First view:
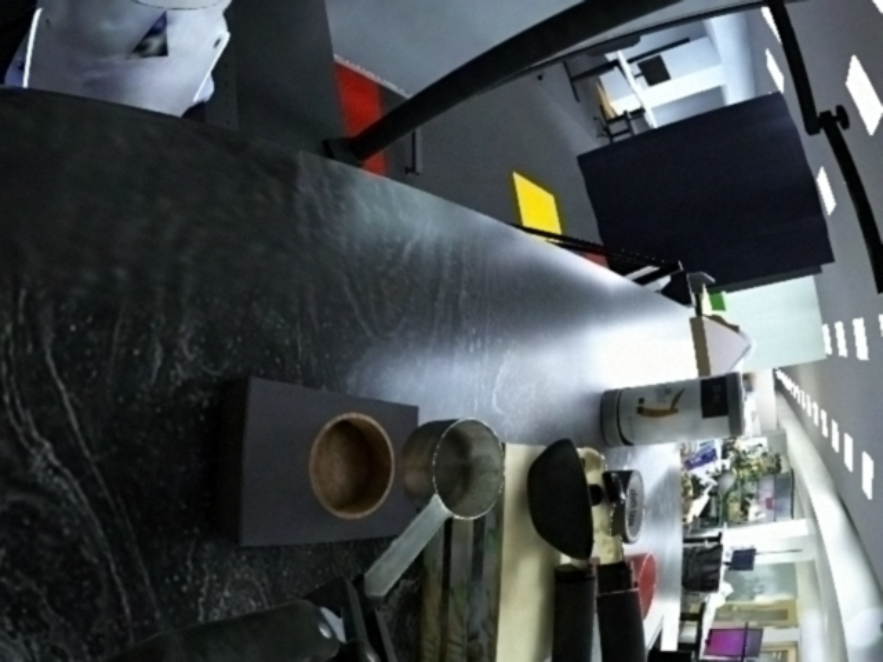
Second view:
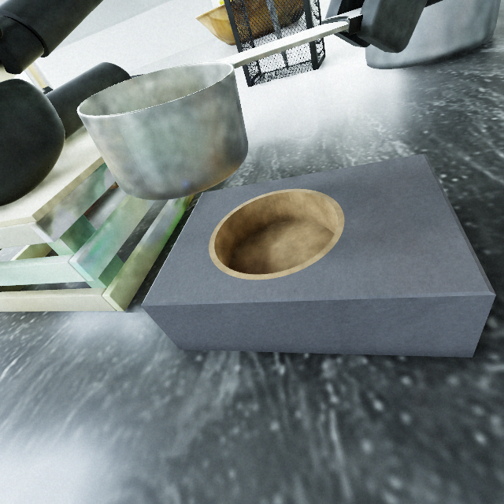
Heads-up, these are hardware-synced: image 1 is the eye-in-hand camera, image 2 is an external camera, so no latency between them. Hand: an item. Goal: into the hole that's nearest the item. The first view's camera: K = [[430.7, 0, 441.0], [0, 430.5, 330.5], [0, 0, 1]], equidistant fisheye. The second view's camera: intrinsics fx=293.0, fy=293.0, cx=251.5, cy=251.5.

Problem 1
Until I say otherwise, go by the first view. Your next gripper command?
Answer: Tilt the item's back end 7° further from the camera, pivoting on its leading end. Move the item 2.1 mm toward the bottom of the picture and 21.2 mm nearer to the camera. Then slide it straight in.
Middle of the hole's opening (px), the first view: (355, 466)
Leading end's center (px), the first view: (433, 467)
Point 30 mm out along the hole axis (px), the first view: (399, 470)
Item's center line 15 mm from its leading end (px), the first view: (456, 468)
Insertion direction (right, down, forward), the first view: [-0.75, 0.17, 0.64]
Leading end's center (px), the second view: (186, 166)
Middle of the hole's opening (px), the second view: (272, 227)
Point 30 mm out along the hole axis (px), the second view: (248, 150)
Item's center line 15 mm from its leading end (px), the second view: (168, 119)
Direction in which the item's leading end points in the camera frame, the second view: [0.18, 0.72, 0.68]
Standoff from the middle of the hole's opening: 29.7 mm
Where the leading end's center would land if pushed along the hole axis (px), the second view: (219, 235)
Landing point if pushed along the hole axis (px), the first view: (389, 464)
